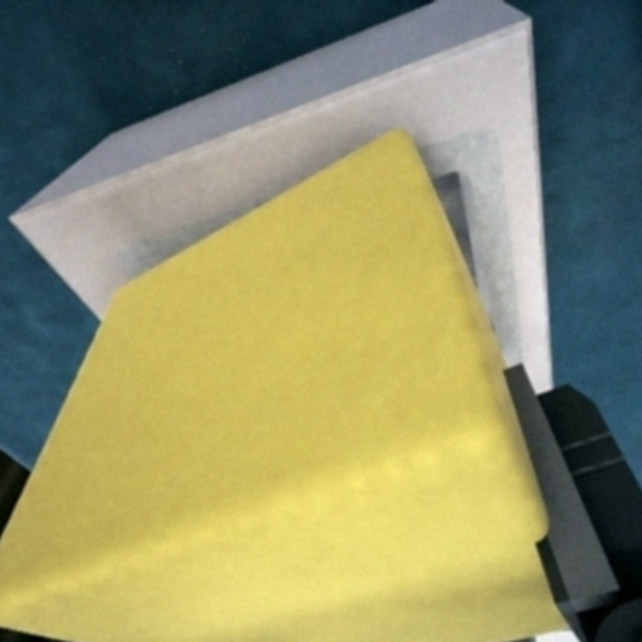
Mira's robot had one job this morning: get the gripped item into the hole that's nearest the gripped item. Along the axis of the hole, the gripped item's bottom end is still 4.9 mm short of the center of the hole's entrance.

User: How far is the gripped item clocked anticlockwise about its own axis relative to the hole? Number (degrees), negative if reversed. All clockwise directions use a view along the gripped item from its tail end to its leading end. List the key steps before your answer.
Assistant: Across its leading end, its midline runs from (222, 379) to (464, 264)
Matched to the hole, that would run from (209, 365) to (470, 284)
So it's rolled about 10° anticlockwise
Answer: 10
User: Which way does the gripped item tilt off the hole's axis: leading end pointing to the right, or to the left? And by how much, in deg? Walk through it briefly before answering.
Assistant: Leading end at (333, 327)
50 mm back along its center line: (341, 506)
If it were straight, that would be at (317, 499)
The difference has a component of 24.8 px to the right
At about 5.63 px/mm, that's 24.8 / 5.63 = 4.4 mm
Its tail end leans asin(4.4 / 50) = 5° that way, so its leading end points to the left
Answer: 5° left
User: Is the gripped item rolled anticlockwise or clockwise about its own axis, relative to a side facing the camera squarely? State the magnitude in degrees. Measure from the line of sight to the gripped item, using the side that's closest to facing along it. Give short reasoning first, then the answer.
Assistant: Across its leading end, its midline runs from (222, 379) to (464, 264)
Square to the camera, that would run from (190, 332) to (469, 321)
So it's rolled about 29° anticlockwise
Answer: 29° anticlockwise
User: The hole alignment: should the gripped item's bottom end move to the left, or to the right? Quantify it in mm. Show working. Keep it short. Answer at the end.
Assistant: Leading end at (333, 327), hole at (353, 347)
Gap along the axis ≈ 4.9 mm
Pushed straight in, it lands at (334, 315)
Its miss has a component of 21.4 px to the left
Scale that way ≈ 3.76 px/mm
Offset = 21.4 / 3.76 = 5.7 mm
Answer: 5.7 mm right
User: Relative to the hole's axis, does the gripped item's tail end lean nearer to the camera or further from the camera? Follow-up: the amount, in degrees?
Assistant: 3° further
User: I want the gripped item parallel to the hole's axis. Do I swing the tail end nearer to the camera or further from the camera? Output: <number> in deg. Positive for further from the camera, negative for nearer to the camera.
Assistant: -3
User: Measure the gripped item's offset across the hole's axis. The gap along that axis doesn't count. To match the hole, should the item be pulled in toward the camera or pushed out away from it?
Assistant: Pushed out
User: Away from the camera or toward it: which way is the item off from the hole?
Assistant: toward
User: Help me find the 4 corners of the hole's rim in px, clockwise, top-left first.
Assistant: (150, 268), (468, 164), (507, 406), (286, 452)
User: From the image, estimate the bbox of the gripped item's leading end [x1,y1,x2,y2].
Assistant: [115, 116, 504, 441]
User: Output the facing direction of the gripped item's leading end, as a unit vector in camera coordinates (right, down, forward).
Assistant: [-0.08, -0.75, 0.66]
